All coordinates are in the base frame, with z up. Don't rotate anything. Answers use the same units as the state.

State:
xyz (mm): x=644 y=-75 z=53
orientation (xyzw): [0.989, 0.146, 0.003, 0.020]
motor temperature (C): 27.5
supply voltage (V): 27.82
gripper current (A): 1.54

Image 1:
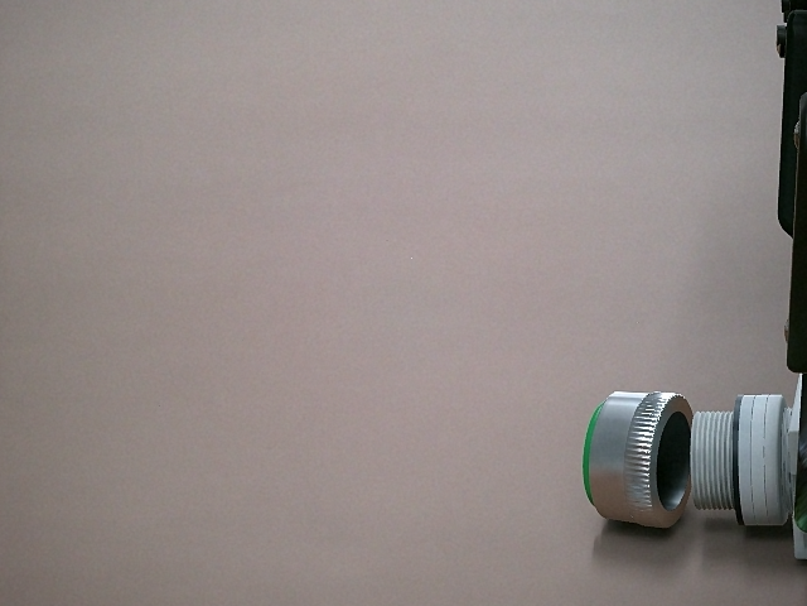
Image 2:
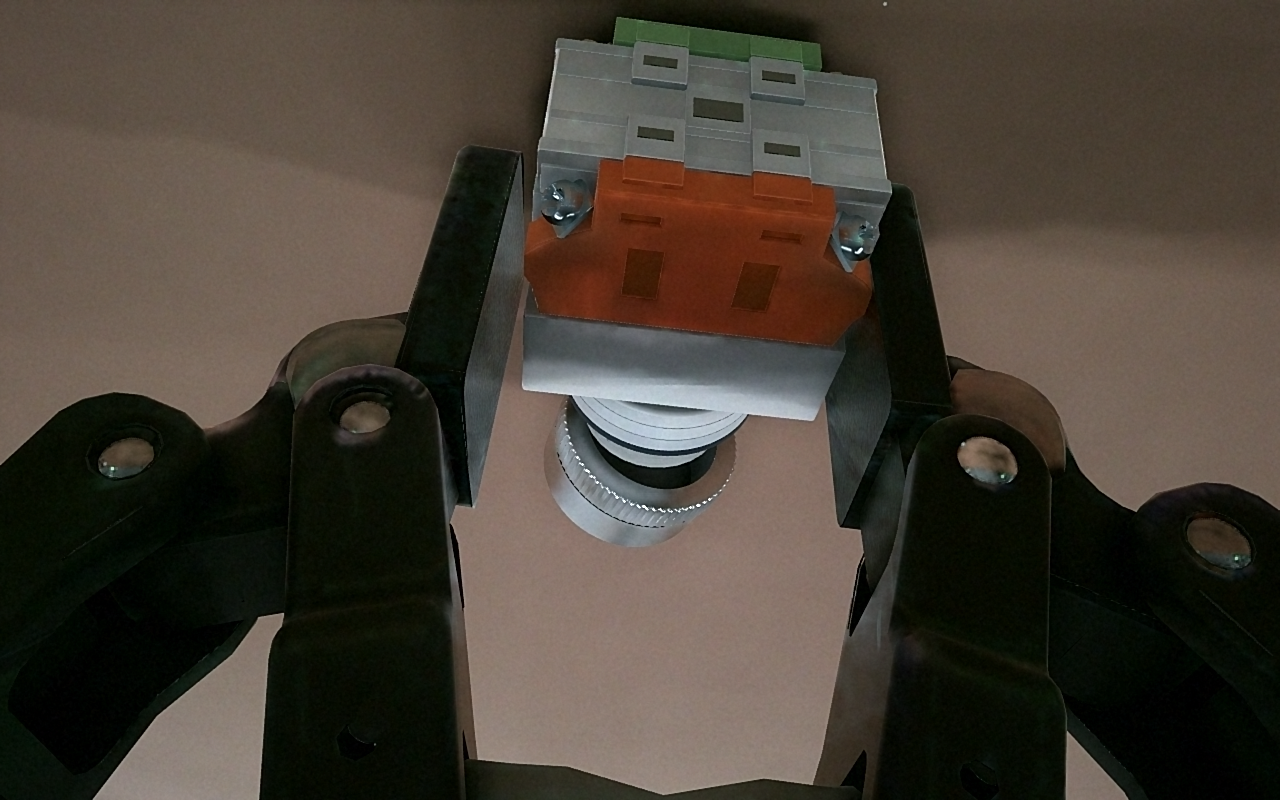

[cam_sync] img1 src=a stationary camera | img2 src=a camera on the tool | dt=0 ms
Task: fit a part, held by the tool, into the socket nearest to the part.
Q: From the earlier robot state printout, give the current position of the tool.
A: x=644 y=-75 z=53

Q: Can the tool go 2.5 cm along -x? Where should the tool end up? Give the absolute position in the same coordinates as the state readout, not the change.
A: x=619 y=-75 z=53

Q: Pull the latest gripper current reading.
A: 1.54 A
